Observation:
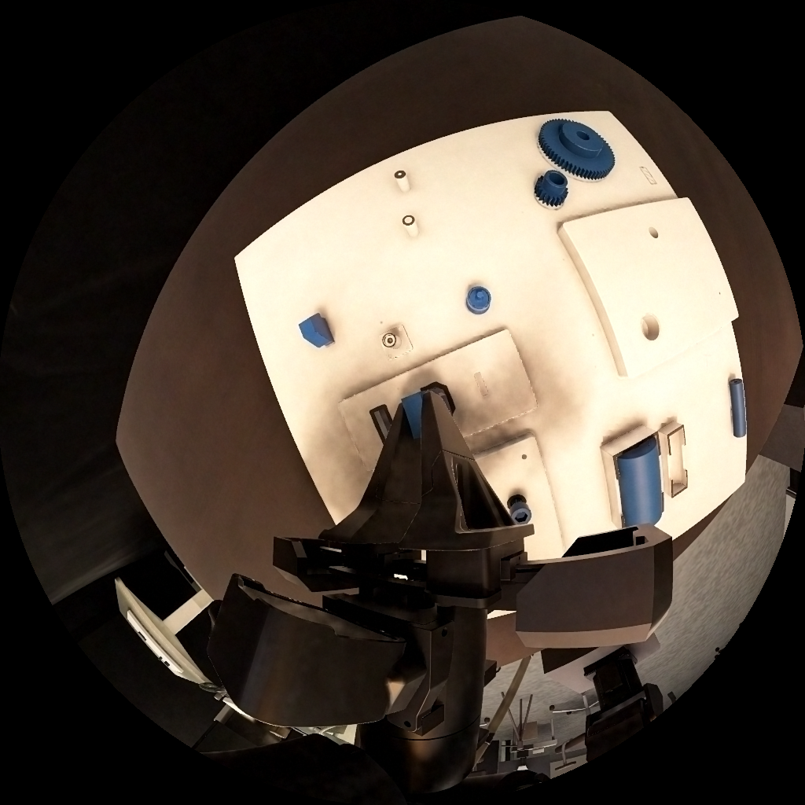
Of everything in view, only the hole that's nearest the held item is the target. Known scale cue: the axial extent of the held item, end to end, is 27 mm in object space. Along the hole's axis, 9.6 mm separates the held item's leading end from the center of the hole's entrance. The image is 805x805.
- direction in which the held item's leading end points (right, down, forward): [0.60, -0.14, 0.78]
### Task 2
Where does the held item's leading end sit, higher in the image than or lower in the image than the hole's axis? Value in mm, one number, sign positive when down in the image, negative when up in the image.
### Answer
1.8
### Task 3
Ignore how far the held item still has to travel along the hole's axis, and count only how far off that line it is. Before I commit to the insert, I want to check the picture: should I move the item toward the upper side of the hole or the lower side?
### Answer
Move it toward the upper side in the picture.
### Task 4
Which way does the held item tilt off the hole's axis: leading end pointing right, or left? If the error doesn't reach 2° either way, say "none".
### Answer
right
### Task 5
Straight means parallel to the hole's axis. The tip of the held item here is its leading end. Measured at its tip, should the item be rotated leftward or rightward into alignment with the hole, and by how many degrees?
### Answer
Leftward, 25°
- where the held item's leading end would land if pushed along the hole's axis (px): [444, 405]
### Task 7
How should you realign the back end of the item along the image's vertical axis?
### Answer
Tilt it up
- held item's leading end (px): [443, 407]
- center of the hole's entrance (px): [439, 401]
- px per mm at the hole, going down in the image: 1.7
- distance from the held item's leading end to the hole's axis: 3.7 mm
